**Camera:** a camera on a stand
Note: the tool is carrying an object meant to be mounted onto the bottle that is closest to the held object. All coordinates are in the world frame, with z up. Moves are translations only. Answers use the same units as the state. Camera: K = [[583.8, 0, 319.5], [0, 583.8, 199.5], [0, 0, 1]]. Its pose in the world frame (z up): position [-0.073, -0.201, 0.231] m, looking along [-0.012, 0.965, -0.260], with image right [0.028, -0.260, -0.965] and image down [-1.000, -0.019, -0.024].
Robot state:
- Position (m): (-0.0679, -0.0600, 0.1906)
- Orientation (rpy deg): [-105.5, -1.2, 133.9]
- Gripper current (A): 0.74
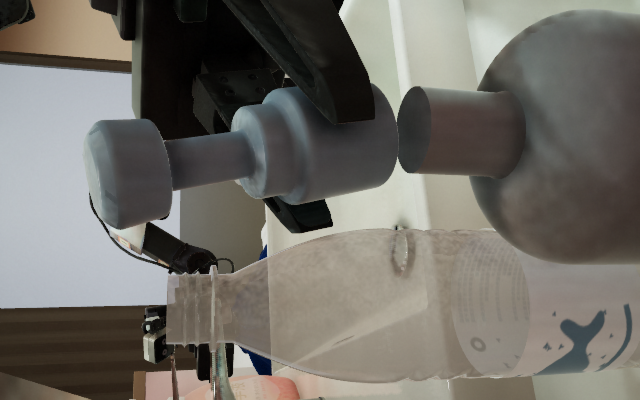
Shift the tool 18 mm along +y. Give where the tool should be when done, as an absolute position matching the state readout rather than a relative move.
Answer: (-0.0679, -0.0420, 0.1906)
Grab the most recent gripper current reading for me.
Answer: 0.74 A
